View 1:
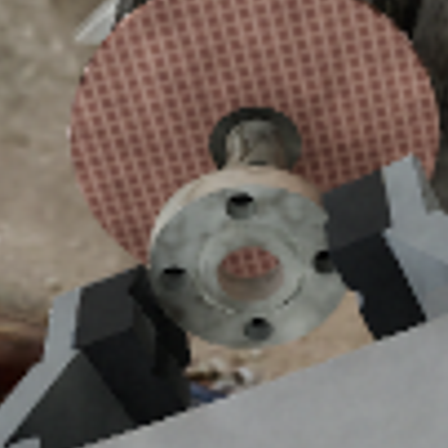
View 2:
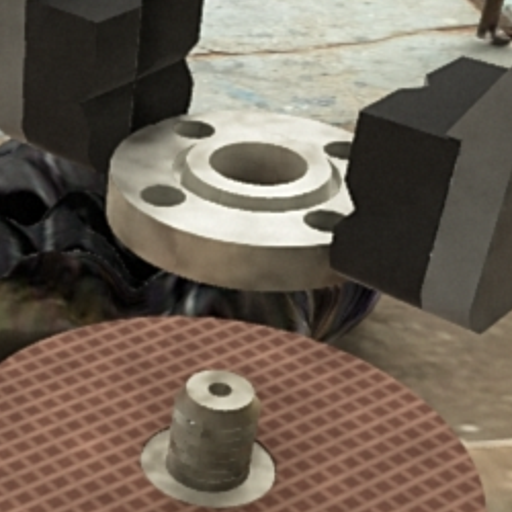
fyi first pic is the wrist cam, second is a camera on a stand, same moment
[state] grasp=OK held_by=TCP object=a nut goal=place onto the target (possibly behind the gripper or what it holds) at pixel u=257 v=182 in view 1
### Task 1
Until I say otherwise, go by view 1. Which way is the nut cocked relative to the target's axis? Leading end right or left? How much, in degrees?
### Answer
0 degrees

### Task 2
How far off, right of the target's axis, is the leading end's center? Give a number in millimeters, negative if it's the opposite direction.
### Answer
-2.0

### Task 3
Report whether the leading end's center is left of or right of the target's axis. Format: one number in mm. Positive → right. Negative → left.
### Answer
-2.0

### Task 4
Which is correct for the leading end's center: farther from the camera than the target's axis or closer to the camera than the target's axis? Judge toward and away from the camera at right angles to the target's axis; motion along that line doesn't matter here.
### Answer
closer

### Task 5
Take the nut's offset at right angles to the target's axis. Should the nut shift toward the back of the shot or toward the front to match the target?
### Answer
Toward the back

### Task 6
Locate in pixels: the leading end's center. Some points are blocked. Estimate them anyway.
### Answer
x=249, y=250

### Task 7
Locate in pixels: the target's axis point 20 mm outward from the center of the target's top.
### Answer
x=263, y=255

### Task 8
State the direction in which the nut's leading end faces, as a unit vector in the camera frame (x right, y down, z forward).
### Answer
[-0.08, -0.53, 0.85]

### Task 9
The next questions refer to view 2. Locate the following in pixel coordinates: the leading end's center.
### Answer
x=249, y=216

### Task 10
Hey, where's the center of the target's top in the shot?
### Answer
x=219, y=389

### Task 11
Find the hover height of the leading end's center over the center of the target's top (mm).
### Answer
20.7 mm

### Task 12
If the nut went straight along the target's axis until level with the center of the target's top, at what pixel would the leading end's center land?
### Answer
x=222, y=376

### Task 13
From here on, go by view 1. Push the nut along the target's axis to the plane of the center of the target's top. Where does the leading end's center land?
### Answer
x=245, y=174
